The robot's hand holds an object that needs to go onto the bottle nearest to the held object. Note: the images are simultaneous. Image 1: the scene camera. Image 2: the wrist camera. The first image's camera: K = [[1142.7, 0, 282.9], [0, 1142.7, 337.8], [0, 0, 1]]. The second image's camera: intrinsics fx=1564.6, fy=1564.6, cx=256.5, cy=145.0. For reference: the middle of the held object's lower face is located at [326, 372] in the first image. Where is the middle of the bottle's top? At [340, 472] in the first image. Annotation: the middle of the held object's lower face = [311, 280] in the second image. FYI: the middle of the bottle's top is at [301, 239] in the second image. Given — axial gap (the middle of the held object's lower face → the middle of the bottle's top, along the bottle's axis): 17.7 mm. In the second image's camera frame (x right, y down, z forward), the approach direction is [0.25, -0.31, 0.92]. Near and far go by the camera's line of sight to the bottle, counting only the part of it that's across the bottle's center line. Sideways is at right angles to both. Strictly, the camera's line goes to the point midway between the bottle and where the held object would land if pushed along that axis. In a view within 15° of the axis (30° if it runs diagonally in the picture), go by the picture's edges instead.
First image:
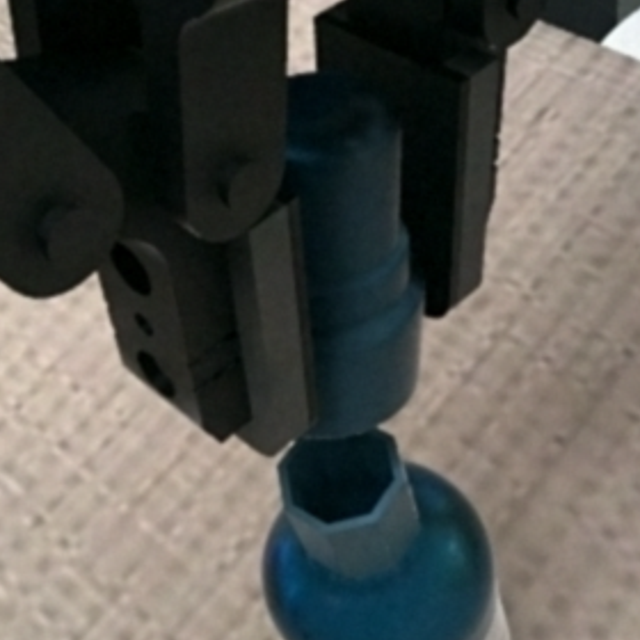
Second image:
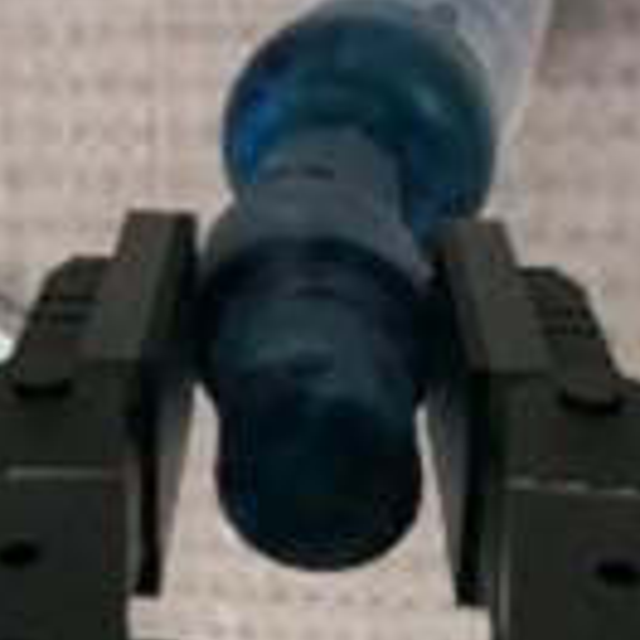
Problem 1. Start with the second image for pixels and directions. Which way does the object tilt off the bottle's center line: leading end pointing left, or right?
left
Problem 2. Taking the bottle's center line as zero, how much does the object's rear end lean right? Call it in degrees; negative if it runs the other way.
11
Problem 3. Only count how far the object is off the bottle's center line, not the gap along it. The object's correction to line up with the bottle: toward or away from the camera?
Away
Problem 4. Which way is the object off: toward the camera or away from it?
Toward the camera, 4.9 mm.
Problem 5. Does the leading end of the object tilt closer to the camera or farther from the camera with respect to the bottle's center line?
farther
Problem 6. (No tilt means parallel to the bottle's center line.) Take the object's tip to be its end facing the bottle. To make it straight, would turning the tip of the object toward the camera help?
Yes
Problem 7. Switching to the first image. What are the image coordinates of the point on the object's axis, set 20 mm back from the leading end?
[318, 262]
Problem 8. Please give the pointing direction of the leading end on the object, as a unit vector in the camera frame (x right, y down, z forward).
[0.07, 0.69, 0.72]
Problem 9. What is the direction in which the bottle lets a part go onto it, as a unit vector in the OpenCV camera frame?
[0.22, 0.55, 0.81]
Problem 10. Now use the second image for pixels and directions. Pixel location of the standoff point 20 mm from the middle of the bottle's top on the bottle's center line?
[258, 307]
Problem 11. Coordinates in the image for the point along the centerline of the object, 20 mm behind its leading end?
[309, 363]
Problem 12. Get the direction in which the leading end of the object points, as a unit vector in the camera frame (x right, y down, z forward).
[0.04, -0.32, 0.95]
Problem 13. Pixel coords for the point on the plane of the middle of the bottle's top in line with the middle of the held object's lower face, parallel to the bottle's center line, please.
[344, 221]
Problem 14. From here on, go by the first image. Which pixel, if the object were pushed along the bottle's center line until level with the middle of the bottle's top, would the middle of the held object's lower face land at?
[349, 436]
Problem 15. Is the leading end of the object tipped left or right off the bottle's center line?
left
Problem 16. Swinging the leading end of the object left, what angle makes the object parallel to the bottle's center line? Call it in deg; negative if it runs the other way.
-10
